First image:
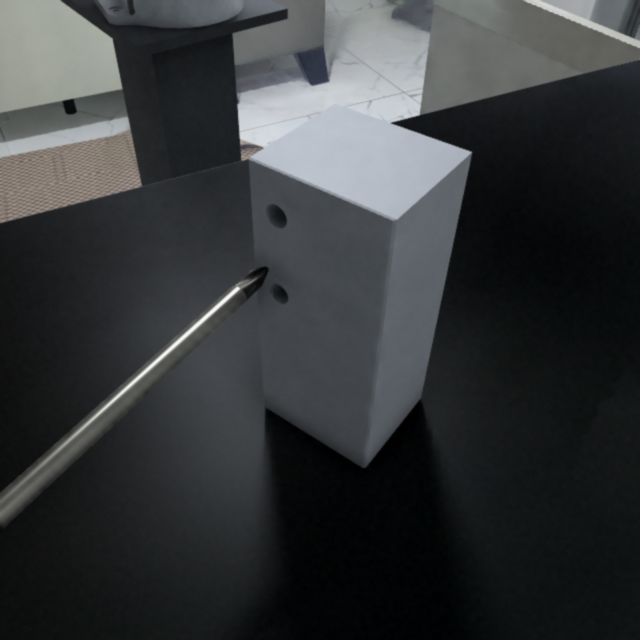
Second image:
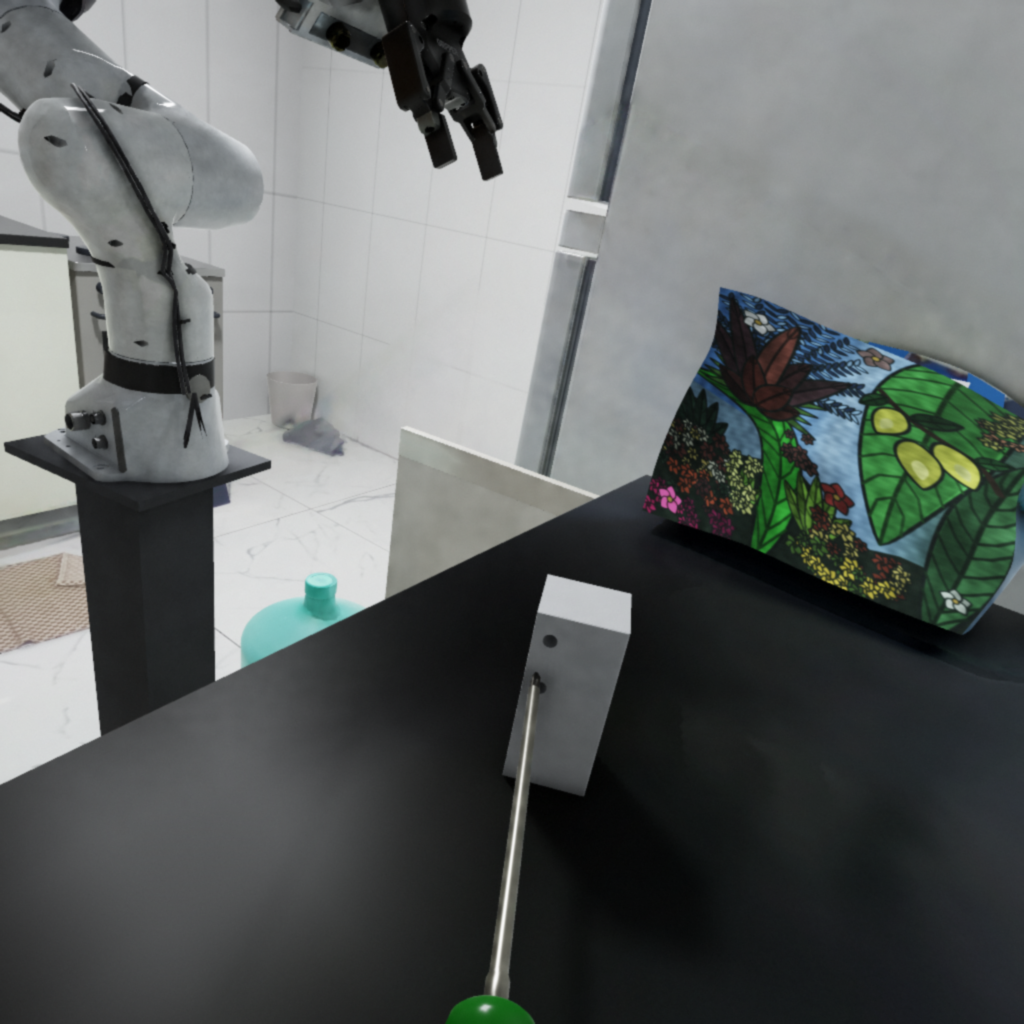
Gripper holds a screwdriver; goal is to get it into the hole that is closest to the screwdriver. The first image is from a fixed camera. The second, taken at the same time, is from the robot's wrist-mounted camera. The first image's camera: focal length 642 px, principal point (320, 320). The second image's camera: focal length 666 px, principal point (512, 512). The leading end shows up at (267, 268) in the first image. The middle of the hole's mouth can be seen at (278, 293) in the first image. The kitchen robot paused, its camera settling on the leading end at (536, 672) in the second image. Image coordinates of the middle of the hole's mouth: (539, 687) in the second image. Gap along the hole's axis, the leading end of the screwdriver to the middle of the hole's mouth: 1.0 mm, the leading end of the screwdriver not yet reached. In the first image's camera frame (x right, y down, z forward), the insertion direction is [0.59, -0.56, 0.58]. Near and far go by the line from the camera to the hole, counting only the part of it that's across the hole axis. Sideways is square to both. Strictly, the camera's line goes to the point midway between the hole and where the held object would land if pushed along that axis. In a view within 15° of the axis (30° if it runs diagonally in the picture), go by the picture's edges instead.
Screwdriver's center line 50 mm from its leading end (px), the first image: (138, 384)
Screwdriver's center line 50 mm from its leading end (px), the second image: (526, 748)
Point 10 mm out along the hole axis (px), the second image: (536, 700)
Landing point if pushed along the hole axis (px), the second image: (536, 671)
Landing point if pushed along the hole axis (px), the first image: (269, 266)
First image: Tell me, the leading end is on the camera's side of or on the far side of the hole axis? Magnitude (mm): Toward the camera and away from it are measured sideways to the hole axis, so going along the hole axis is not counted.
Camera's side, 5.0 mm
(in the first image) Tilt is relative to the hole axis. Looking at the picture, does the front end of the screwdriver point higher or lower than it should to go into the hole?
higher
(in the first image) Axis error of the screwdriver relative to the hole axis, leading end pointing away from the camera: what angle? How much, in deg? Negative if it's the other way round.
3
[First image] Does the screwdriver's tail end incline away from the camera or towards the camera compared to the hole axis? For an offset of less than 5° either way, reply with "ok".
ok
